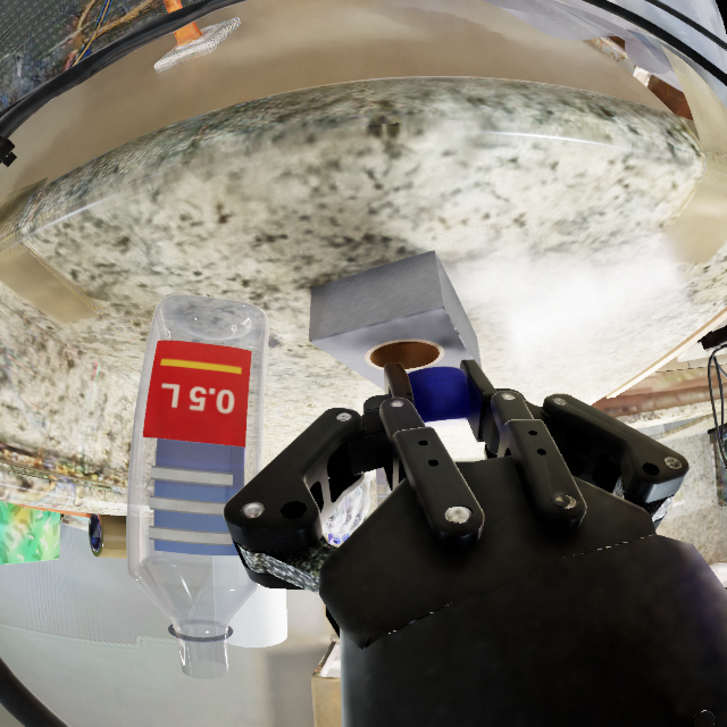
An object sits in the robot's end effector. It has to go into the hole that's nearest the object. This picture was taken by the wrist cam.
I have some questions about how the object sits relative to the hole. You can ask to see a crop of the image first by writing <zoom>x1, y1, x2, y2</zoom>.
<zoom>290, 300, 510, 520</zoom>
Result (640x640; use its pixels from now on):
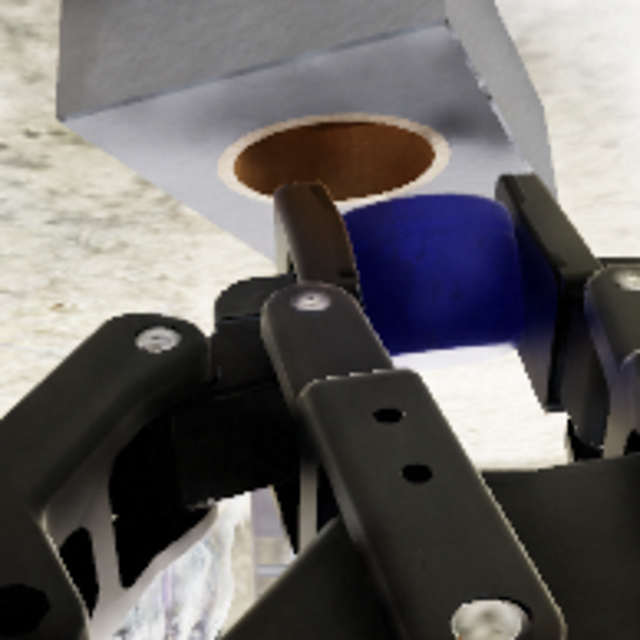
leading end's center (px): [414, 217]
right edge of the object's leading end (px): [508, 207]
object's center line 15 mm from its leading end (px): [423, 311]
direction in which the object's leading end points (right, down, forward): [-0.06, -0.96, 0.29]
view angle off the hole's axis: 66.9°
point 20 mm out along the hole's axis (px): [342, 283]
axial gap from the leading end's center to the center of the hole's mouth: 10.4 mm
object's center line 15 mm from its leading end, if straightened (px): [422, 309]
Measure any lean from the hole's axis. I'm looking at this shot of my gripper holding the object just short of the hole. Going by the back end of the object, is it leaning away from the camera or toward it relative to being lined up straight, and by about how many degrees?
Away from the camera, 6.0°
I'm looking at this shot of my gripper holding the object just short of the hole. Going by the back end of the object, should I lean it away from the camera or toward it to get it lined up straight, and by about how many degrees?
Toward the camera, 6.0°
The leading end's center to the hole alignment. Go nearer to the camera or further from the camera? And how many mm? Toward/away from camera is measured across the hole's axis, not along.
further, 1.0 mm
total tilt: 6.1°
